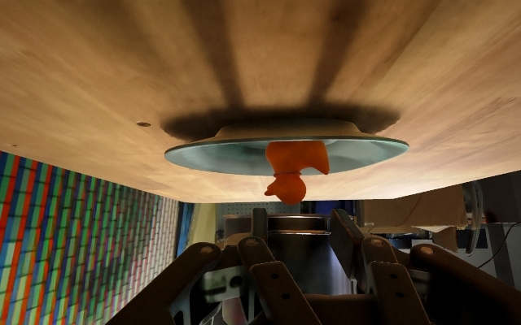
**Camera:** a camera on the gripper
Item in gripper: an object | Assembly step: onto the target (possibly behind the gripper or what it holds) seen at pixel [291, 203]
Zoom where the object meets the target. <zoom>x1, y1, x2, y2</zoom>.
<zoom>190, 115, 400, 325</zoom>
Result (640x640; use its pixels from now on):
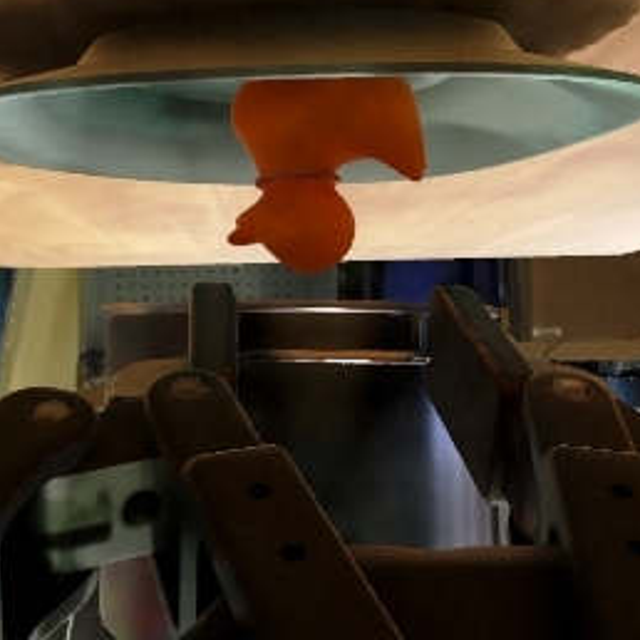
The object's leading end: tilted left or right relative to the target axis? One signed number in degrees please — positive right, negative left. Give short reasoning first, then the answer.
Leading end at (294, 307)
30 mm back along its center line: (296, 436)
If it were straight, that would be at (299, 436)
The difference has a component of 2.9 px left
At about 4.22 px/mm, that's 2.9 / 4.22 = 0.7 mm
Its tail end leans asin(0.7 / 30) = 1° that way, so its leading end points right
Answer: +1
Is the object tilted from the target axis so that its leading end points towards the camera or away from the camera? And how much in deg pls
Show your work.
If it were straight, the object would be seen about 88° from end-on
It's seen about 88° from end-on
Its tail end leans 88 - 88 = 0°
Answer: 0°
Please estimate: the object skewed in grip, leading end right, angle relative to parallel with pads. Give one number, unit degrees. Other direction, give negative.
0
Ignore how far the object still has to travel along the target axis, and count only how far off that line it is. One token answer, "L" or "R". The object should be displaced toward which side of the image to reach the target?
R
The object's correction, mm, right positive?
4.3 mm
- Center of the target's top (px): (310, 268)
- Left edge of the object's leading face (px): (100, 308)
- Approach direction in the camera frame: [-0.02, -0.98, 0.22]
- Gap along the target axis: 9.6 mm
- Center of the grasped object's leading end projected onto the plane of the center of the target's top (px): (292, 268)
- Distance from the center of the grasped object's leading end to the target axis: 4.7 mm
